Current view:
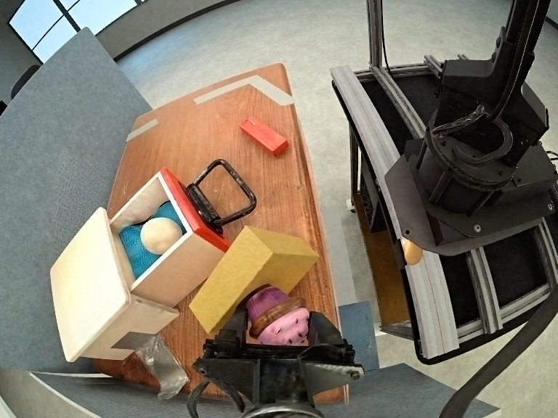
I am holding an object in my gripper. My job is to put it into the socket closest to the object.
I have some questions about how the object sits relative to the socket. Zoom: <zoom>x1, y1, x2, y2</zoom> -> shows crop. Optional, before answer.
<zoom>230, 240, 340, 350</zoom>
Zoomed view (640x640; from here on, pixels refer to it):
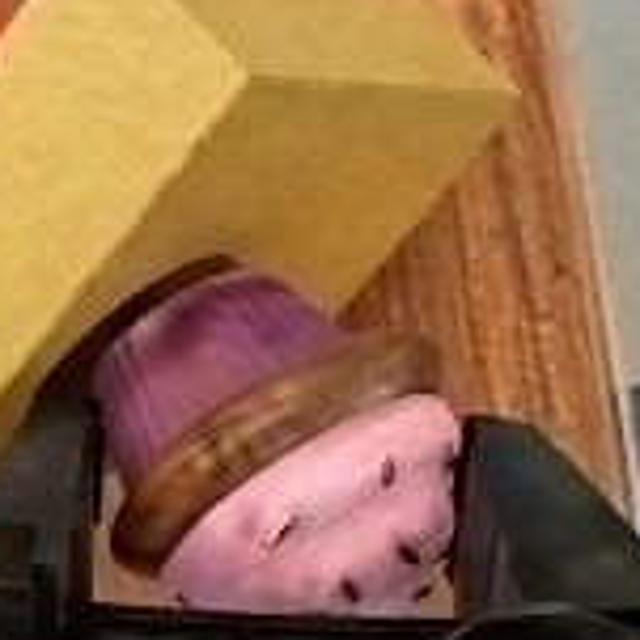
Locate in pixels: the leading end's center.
(182, 332)
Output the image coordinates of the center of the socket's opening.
(135, 352)
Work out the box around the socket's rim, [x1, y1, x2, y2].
[22, 254, 242, 442]
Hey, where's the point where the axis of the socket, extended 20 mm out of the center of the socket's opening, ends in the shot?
(226, 454)
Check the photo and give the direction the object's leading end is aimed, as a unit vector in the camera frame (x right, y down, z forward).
[-0.55, -0.62, 0.57]
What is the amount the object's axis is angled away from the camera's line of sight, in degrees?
69.6 degrees
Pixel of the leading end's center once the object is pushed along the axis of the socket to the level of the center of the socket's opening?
(172, 320)
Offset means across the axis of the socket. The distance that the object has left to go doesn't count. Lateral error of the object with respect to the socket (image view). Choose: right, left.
Right
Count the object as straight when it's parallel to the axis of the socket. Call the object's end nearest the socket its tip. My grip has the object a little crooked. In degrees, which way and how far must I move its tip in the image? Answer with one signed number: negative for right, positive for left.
7.6°
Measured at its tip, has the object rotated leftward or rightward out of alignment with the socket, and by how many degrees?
Rightward, 7.6°
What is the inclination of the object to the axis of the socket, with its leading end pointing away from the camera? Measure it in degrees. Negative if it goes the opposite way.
3.4
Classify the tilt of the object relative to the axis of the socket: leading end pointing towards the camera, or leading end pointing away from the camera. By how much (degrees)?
Away, 3.4 degrees
